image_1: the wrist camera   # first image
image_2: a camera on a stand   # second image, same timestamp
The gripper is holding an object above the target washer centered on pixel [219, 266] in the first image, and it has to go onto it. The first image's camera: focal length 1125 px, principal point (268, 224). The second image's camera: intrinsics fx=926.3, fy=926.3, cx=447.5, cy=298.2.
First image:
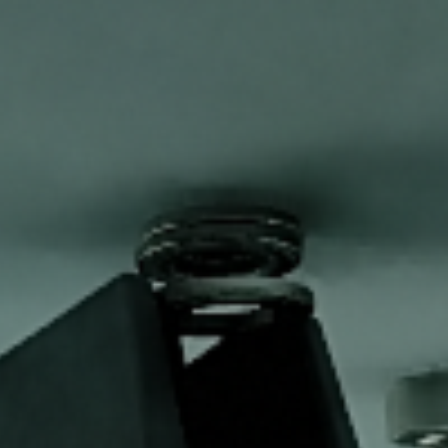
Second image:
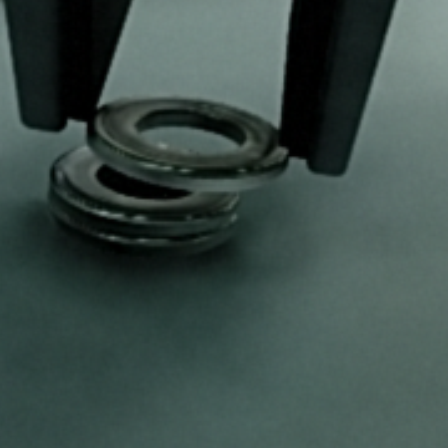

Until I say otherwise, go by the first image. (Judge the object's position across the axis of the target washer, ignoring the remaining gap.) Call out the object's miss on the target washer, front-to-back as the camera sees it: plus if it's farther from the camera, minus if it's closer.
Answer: -6.3 mm

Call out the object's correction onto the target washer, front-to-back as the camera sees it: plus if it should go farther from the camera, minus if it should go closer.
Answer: +6.3 mm
